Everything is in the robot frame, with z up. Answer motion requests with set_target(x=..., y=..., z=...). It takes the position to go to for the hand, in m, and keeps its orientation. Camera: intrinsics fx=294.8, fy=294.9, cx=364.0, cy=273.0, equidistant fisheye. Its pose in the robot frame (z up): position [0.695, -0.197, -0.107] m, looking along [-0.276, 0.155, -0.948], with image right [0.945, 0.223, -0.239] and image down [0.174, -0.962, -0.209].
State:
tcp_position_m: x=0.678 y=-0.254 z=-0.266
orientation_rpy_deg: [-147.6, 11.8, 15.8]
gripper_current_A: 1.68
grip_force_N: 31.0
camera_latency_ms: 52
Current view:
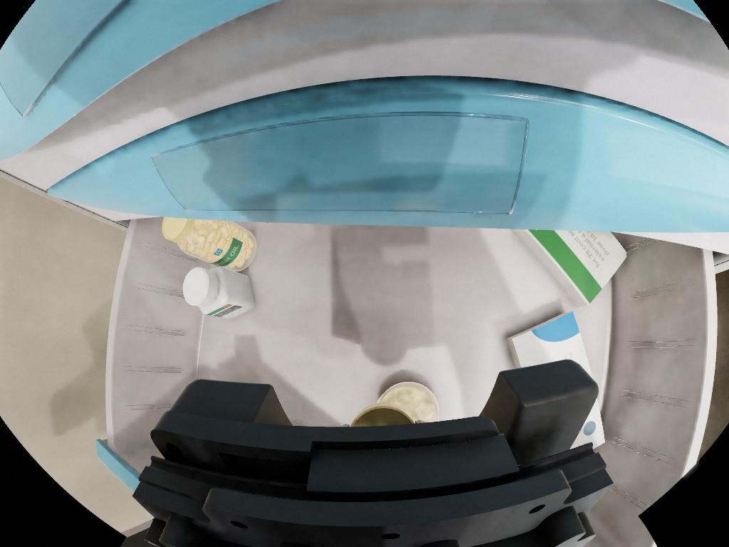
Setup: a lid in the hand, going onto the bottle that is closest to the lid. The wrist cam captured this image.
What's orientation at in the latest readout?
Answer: [-147.6, 11.8, 15.8]

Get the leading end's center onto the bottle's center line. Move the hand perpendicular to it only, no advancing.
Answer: set_target(x=0.686, y=-0.256, z=-0.266)
